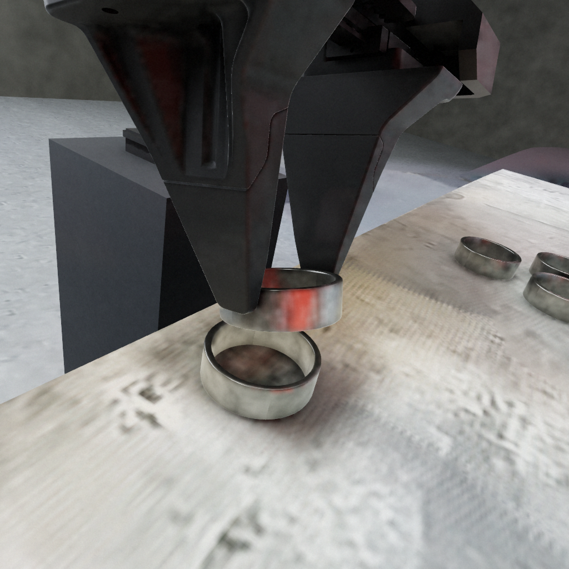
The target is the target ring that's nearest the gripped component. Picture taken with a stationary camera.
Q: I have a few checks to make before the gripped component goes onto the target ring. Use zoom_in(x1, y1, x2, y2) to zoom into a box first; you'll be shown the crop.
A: zoom_in(120, 200, 400, 480)
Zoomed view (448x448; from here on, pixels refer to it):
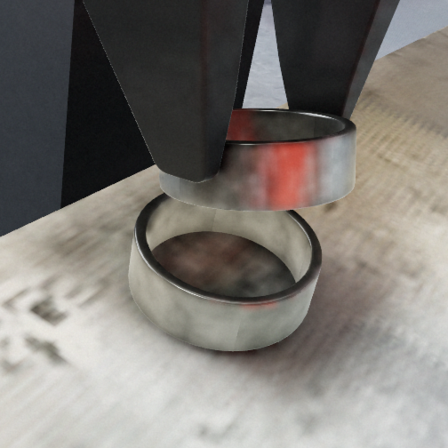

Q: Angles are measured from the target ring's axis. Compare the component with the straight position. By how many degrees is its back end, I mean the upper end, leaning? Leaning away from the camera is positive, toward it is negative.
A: +17.1°

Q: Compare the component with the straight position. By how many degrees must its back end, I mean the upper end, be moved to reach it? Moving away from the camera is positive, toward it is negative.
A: -17.1°

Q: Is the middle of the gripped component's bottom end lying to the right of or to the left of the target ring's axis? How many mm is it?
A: 2.8 mm right

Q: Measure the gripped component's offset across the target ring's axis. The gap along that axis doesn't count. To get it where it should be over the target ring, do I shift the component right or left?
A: left

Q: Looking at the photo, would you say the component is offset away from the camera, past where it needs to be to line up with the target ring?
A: Yes

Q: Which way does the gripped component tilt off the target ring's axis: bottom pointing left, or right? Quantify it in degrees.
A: 12.4 degrees right

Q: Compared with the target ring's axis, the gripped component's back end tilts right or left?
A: left
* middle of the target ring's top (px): [230, 236]
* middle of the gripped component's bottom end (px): [257, 182]
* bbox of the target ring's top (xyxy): [133, 182, 322, 305]
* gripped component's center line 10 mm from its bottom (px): [257, 132]
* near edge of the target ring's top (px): [214, 301]
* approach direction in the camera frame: [-0.20, 0.86, 0.48]
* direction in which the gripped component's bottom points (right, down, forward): [0.00, 0.98, 0.19]
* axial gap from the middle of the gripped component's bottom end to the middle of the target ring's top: 11.5 mm
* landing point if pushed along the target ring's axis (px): [246, 229]
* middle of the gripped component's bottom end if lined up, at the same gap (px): [240, 189]
